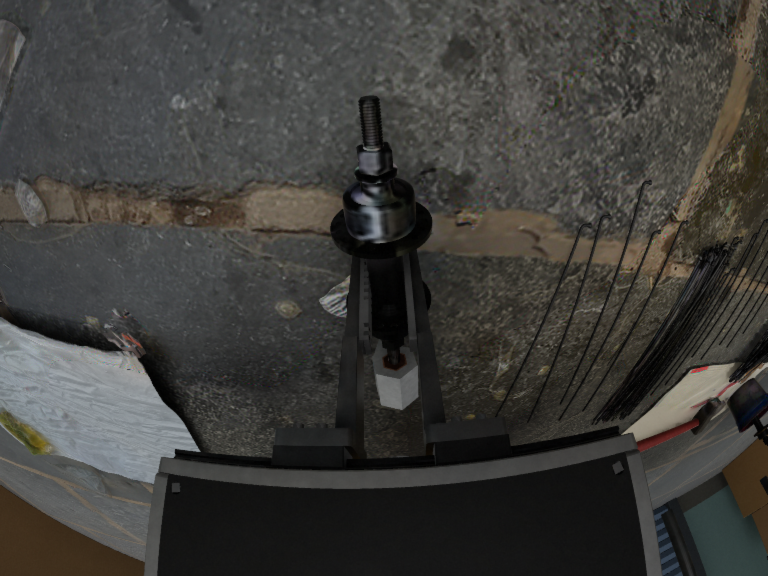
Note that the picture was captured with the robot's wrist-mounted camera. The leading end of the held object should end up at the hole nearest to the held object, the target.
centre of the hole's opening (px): [394, 360]
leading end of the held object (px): [394, 360]
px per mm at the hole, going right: 1.6
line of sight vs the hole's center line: 39 degrees
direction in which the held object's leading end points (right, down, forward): [0.08, 0.71, 0.70]
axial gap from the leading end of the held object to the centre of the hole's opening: 7 mm
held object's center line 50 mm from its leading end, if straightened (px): [388, 298]
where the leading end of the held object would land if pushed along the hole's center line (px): [395, 367]
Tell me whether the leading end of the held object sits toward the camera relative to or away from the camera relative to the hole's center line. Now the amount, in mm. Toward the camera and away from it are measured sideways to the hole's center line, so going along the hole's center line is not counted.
toward, 5 mm
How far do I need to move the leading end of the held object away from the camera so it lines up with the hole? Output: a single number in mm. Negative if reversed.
5
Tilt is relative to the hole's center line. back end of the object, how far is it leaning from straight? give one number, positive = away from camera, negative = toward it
-6°
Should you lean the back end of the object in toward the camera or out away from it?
away
